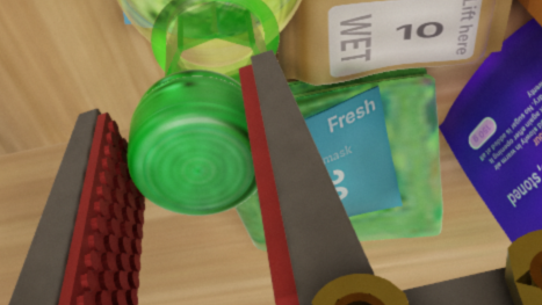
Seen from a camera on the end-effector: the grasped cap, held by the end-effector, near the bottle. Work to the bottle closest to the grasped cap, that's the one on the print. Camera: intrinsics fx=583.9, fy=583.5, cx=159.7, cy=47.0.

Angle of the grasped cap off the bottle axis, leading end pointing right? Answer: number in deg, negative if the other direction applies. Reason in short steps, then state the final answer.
Leading end at (195, 119)
10 mm back along its center line: (197, 148)
If it were straight, that would be at (196, 151)
The difference has a component of 0.9 px right
At about 4.63 px/mm, that's 0.9 / 4.63 = 0.2 mm
Its rear end leans asin(0.2 / 10) = 1° that way, so its leading end points left
Answer: -1
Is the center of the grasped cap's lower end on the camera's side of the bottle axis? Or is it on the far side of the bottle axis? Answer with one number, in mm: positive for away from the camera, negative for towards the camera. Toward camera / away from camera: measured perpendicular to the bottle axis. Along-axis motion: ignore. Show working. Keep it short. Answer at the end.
Leading end at (195, 119), bottle at (217, 76)
Gap along the axis ≈ 7.3 mm
Pushed straight on, it lands at (195, 99)
Its miss has a component of 22.0 px away from the camera
Scale that way ≈ 3.25 px/mm
Offset = 22.0 / 3.25 = 6.8 mm
Answer: 6.8
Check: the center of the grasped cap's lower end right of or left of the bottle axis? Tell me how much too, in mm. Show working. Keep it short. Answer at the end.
Leading end at (195, 119), bottle at (217, 76)
Gap along the axis ≈ 7.3 mm
Pushed straight on, it lands at (195, 99)
Its miss has a component of 23.4 px left
Scale that way ≈ 4.24 px/mm
Offset = 23.4 / 4.24 = 5.5 mm
Answer: Left, 5.5 mm
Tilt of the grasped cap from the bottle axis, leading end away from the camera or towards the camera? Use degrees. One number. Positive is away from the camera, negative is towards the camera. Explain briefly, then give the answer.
Leading end at (195, 119)
10 mm back along its center line: (197, 148)
If it were straight, that would be at (196, 151)
The difference has a component of 3.1 px towards the camera
At about 3.27 px/mm, that's 3.1 / 3.27 = 0.9 mm
Its rear end leans asin(0.9 / 10) = 5° that way, so its leading end points away from the camera
Answer: 5
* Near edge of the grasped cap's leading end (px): (192, 68)
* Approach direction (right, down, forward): [0.03, -0.59, 0.81]
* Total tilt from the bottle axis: 6 deg
